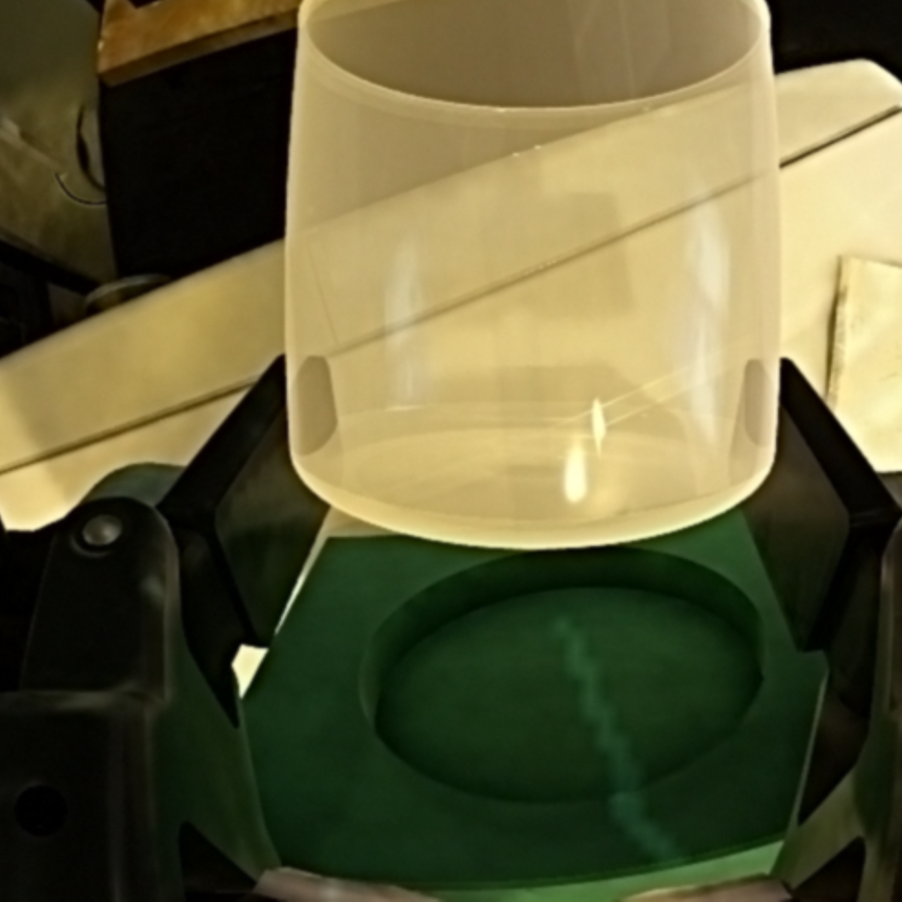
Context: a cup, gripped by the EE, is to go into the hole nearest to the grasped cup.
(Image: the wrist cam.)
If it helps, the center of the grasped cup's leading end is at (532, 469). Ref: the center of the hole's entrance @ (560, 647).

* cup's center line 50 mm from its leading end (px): (533, 95)
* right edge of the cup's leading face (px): (749, 458)
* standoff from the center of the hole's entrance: 38.7 mm
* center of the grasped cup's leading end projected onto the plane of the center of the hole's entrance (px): (563, 679)
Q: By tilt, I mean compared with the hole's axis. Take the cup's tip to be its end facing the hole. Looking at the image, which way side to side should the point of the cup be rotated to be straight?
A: Right
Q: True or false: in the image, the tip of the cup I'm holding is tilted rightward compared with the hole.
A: False
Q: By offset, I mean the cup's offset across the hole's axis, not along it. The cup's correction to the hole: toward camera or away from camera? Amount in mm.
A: Away from camera, 8.5 mm.
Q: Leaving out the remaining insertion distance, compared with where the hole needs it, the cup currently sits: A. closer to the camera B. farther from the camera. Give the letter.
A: A
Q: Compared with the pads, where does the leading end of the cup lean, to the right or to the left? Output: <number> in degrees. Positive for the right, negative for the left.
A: 0
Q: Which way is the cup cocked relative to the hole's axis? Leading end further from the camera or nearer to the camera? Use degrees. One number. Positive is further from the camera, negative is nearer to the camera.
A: -8
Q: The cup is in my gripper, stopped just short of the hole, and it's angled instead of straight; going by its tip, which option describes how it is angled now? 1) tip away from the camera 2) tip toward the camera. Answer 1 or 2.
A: 2
